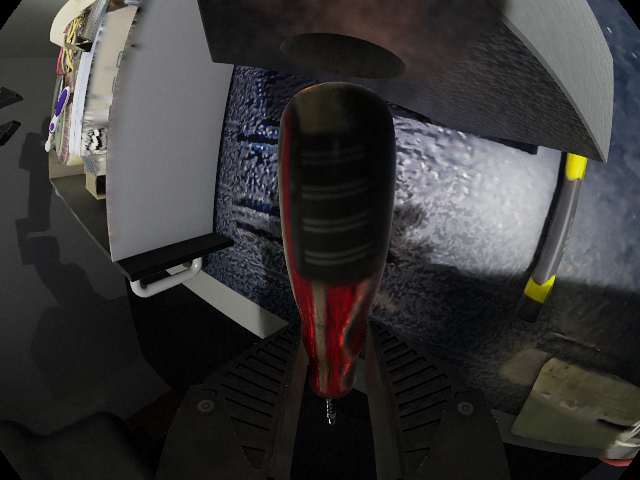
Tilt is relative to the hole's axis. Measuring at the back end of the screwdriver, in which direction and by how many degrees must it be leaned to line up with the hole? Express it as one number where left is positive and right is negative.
+11.5°
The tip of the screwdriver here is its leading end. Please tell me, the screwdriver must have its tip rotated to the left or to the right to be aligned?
To the right.
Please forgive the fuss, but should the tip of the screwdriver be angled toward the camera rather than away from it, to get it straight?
No
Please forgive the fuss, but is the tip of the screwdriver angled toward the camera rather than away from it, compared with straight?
Yes
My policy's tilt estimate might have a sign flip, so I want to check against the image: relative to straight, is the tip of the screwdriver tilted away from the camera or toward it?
The tip is tilted toward the camera.
